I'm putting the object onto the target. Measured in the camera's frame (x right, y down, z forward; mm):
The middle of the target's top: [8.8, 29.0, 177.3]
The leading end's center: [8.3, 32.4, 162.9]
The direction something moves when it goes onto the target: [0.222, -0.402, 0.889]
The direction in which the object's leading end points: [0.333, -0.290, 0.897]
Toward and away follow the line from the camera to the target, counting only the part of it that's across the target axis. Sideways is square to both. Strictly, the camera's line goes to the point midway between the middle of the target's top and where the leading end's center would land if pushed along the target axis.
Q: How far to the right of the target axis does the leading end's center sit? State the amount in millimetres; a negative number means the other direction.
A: 2

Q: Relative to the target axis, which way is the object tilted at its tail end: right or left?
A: left

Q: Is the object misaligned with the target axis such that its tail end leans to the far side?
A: no

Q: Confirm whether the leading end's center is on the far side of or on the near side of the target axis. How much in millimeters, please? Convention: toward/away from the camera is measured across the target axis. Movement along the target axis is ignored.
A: near side, 3 mm
